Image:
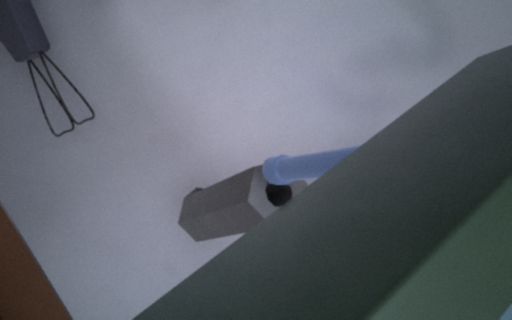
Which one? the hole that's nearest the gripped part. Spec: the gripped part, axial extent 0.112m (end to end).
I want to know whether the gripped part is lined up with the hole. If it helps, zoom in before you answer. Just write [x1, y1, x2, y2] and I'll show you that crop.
[240, 110, 370, 240]
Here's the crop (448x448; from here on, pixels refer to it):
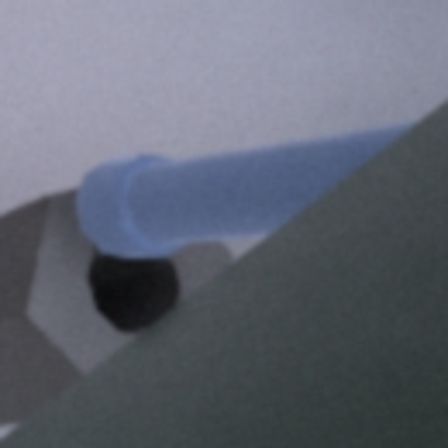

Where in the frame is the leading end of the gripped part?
[114, 209]

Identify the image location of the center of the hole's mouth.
[133, 284]

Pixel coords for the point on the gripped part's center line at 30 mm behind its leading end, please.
[312, 186]

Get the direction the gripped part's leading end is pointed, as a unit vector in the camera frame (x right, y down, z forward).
[-0.36, 0.07, 0.93]

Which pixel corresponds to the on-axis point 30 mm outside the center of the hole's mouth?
[353, 215]

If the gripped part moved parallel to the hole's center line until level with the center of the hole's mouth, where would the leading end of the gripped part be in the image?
[90, 219]

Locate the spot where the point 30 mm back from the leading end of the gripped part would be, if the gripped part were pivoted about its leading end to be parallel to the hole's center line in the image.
[338, 119]

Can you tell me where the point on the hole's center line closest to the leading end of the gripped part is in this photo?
[158, 276]

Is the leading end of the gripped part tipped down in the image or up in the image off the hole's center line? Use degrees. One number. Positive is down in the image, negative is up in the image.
-6

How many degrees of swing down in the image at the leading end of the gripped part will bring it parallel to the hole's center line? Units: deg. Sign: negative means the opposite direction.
6

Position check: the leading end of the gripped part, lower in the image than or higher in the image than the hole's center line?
Higher

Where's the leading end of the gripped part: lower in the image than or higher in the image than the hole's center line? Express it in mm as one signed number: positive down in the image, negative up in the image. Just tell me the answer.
-5.8

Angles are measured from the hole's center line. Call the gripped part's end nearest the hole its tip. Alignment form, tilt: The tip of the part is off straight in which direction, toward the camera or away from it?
The tip is off straight by 6° away from the camera.

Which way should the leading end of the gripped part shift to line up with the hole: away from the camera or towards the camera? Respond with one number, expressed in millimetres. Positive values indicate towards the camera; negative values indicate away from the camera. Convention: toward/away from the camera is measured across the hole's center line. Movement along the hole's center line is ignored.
-1.6

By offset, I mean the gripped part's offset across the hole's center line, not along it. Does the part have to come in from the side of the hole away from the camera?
No
